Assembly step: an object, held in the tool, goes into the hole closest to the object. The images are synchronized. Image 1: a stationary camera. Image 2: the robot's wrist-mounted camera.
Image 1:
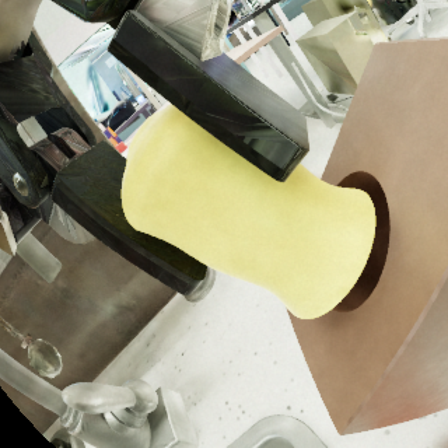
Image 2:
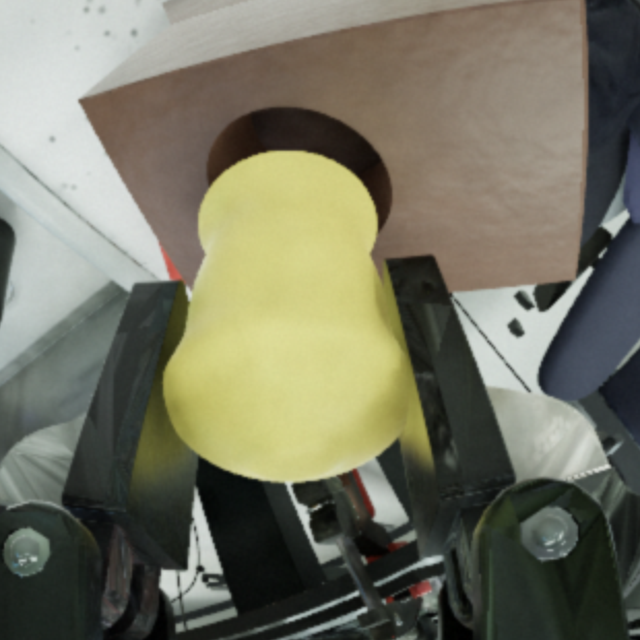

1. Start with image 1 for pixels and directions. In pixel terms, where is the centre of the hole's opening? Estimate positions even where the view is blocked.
(344, 240)

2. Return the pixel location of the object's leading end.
(325, 251)

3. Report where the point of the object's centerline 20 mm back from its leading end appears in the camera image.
(253, 211)

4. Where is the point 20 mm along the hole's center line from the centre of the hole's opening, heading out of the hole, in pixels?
(270, 225)

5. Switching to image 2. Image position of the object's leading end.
(287, 230)

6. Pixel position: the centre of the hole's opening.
(296, 191)

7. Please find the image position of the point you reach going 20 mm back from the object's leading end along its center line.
(288, 302)

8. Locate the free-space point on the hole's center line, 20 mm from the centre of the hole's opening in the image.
(269, 266)

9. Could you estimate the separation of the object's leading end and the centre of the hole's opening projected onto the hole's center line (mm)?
6

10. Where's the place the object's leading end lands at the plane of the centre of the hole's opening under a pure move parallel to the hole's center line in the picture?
(294, 209)

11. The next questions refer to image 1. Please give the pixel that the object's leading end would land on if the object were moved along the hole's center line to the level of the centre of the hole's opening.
(348, 255)

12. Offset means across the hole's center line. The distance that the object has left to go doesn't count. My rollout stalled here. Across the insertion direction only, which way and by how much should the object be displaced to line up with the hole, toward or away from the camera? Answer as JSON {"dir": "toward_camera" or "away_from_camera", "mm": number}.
{"dir": "away_from_camera", "mm": 3}

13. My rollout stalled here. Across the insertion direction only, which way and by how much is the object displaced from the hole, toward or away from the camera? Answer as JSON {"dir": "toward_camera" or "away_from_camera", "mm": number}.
{"dir": "toward_camera", "mm": 3}

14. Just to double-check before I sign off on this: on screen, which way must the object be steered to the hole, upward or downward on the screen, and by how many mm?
Upward, 4 mm

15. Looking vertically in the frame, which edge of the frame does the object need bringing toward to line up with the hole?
The top edge
